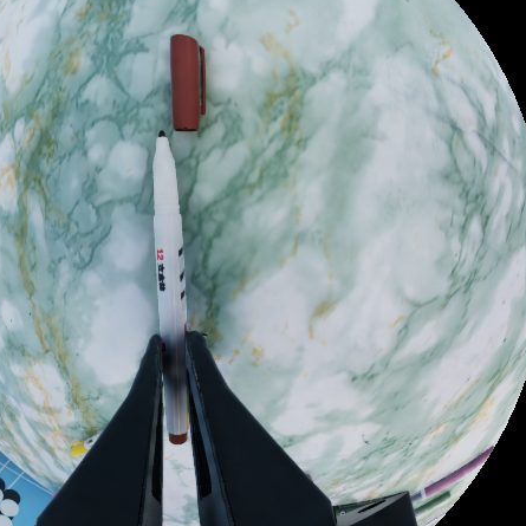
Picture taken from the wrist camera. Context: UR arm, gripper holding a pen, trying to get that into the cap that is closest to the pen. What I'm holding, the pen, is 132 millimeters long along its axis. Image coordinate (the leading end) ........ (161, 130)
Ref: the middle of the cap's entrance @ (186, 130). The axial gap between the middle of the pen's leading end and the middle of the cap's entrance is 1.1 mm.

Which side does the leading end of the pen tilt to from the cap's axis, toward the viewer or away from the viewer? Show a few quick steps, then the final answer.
If it were straight, the pen would be seen about 81° from end-on
It's seen about 68° from end-on
Its tail end leans 81 - 68 = 13° toward the viewer, so its leading end points away from the viewer
Answer: Away
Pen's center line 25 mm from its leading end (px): (165, 194)
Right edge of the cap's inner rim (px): (197, 130)
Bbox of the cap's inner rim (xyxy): [174, 128, 197, 131]
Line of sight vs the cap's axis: 81°
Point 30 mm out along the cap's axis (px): (186, 202)
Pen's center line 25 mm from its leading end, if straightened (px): (162, 194)
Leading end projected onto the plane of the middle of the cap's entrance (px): (161, 127)
